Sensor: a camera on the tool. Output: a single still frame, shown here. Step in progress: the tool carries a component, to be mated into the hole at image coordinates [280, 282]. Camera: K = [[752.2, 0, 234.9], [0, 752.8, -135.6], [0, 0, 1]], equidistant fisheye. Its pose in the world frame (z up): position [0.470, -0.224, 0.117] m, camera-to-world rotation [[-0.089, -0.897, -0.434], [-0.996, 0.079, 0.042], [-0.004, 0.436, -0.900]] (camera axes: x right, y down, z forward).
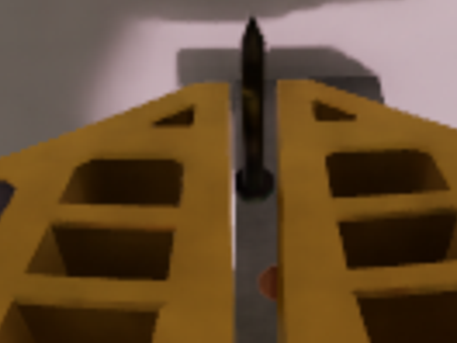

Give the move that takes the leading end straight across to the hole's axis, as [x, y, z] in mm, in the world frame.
[-0.3, -4.1, 3.6]
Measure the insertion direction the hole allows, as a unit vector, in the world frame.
[-1.00, 0.07, 0.00]
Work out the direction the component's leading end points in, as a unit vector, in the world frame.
[-0.99, 0.07, -0.12]
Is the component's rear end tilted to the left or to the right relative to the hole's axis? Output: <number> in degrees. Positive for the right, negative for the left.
0
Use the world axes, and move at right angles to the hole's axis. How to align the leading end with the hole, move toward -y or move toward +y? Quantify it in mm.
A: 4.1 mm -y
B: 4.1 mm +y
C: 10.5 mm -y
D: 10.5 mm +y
A
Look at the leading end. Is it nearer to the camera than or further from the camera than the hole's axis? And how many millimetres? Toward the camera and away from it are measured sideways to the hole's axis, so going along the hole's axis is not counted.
3.4 mm further
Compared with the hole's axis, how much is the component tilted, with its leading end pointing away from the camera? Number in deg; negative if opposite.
7
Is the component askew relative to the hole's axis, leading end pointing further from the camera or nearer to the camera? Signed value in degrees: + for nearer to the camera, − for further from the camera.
-7
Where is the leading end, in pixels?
(253,186)
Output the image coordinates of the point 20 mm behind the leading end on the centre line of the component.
(252,100)
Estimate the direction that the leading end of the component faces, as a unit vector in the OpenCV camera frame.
[0.02, 0.84, 0.54]
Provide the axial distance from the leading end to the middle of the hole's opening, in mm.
20.9
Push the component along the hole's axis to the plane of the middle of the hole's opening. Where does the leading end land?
(254,265)
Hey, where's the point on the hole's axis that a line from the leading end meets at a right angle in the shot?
(283,205)
